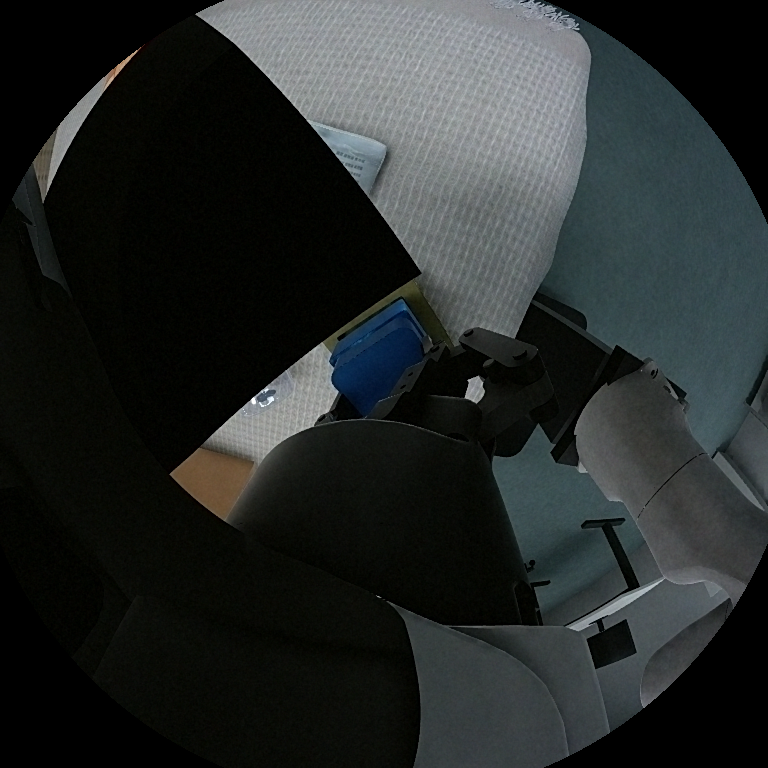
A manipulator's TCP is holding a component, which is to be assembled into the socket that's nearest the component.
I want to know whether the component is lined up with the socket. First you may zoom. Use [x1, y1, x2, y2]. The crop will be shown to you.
[270, 230, 480, 440]
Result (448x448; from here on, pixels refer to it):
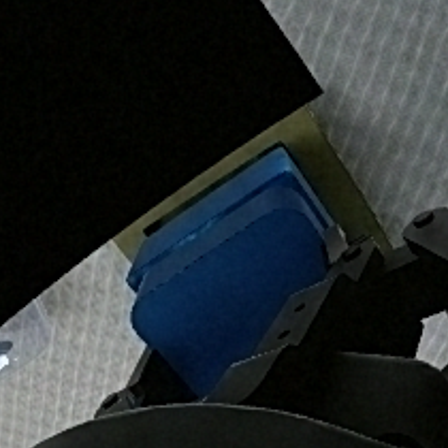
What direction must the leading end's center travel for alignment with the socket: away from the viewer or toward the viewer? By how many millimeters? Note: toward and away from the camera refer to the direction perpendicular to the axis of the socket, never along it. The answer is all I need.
Away, 0.4 mm
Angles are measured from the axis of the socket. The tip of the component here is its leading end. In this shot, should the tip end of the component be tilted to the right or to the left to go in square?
It should be tilted to the right.
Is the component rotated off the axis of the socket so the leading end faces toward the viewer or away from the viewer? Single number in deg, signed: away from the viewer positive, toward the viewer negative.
+1
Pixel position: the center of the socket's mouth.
[256, 251]
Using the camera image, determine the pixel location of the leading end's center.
[258, 261]
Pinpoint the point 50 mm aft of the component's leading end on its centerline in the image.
[262, 322]
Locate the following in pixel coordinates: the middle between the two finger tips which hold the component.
[257, 311]
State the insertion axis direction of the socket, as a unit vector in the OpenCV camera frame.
[0.03, -0.49, 0.87]
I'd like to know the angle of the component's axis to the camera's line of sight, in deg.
22°
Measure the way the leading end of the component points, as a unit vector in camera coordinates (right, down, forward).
[0.00, -0.47, 0.88]
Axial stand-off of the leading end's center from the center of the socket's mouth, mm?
11.0 mm
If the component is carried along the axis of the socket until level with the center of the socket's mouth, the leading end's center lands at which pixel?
[258, 250]
